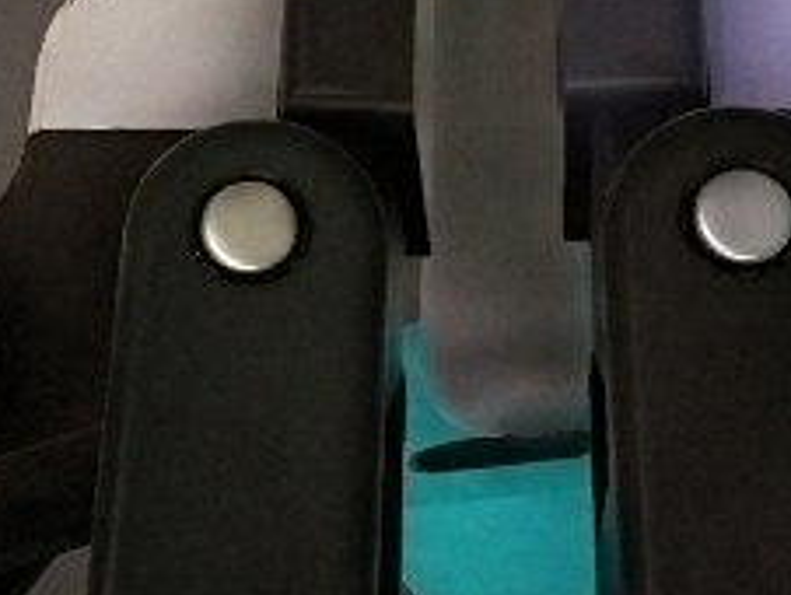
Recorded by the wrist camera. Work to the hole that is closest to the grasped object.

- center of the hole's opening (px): (502, 449)
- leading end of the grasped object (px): (512, 430)
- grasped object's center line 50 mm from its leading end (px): (493, 72)
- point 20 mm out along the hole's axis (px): (434, 348)
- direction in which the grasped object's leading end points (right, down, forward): [0.13, 0.67, 0.73]
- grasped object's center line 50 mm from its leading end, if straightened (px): (316, 133)
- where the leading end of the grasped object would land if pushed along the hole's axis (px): (522, 446)
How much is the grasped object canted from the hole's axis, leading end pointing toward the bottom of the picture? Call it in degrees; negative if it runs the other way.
3
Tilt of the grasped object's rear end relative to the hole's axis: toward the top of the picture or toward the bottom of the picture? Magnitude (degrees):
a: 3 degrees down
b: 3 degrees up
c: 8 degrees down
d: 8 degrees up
b
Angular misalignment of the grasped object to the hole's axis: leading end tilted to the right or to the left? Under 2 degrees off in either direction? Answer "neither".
left
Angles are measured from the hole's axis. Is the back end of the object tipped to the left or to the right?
right
